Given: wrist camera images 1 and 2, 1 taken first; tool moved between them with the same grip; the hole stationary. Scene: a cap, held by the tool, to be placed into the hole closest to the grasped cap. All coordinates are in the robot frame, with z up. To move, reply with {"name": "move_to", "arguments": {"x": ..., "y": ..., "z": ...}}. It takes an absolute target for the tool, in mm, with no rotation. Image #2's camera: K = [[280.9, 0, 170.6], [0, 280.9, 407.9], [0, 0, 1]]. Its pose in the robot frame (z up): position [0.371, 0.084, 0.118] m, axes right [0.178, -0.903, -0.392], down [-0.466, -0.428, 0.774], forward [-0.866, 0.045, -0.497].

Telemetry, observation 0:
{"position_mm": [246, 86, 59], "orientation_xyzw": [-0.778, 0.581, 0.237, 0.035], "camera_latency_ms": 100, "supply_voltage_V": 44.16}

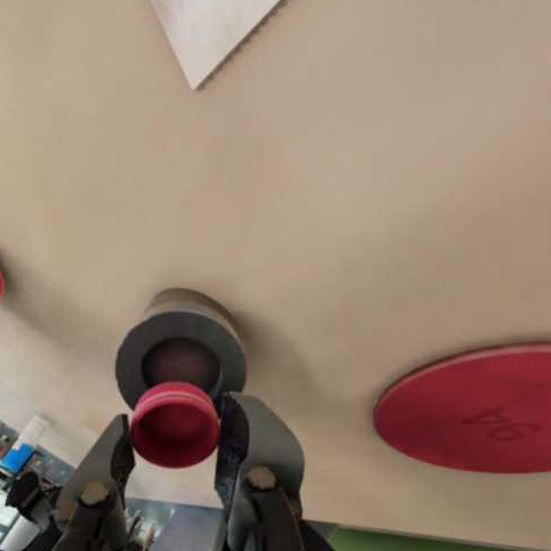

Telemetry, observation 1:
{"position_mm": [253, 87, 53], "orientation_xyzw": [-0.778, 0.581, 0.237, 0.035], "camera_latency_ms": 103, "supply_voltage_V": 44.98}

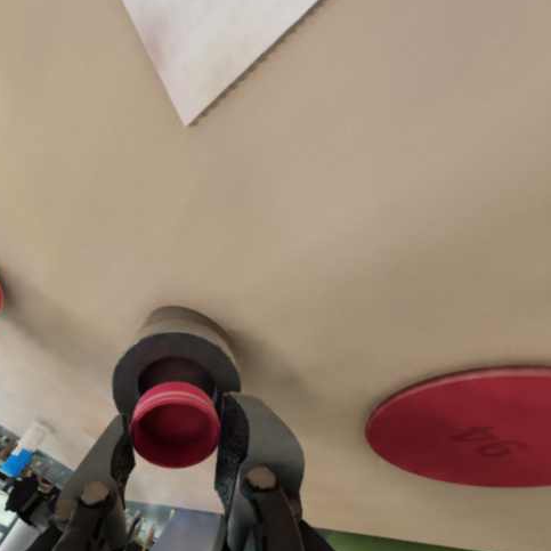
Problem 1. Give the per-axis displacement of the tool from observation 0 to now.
[7, 1, -6]

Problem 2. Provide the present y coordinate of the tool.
87 mm

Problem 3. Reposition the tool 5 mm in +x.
{"name": "move_to", "arguments": {"x": 258, "y": 87, "z": 53}}

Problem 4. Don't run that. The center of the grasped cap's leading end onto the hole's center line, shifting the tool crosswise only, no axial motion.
{"name": "move_to", "arguments": {"x": 260, "y": 90, "z": 50}}
